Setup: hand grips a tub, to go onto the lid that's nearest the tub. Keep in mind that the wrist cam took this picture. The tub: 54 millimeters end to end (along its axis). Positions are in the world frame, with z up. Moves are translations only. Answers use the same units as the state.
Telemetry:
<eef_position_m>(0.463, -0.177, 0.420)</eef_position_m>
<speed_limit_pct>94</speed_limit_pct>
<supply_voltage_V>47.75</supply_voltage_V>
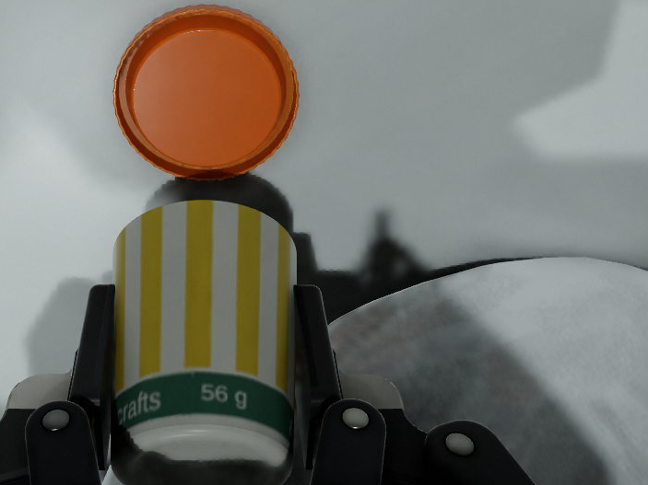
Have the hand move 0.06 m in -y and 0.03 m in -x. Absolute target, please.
(0.433, -0.237, 0.420)
